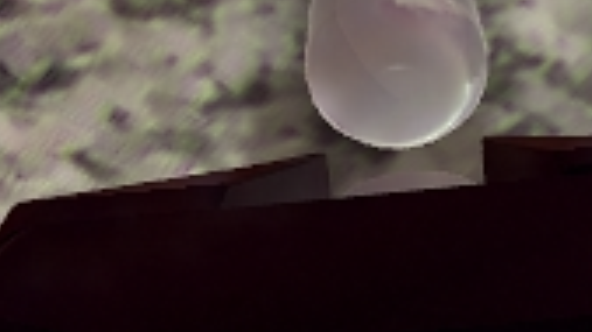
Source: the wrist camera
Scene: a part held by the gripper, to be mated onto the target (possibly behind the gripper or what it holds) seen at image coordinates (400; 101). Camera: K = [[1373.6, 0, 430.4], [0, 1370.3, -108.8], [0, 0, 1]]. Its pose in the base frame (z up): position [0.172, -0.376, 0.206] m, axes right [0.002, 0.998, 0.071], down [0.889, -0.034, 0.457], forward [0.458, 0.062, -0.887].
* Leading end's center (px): (410, 209)
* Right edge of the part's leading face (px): (492, 201)
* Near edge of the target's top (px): (396, 55)
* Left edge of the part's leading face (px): (328, 216)
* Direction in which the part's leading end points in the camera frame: [-0.09, -0.75, 0.65]
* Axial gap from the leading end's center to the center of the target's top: 26 mm
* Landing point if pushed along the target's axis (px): (400, 100)
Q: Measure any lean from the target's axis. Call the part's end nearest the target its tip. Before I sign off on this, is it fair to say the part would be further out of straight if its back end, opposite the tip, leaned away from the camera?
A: Yes
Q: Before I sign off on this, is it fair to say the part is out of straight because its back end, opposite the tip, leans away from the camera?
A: Yes
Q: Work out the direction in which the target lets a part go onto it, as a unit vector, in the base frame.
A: [0.00, 0.00, -1.00]
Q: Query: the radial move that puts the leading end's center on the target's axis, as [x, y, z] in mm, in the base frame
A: [0.2, -0.1, 0.0]
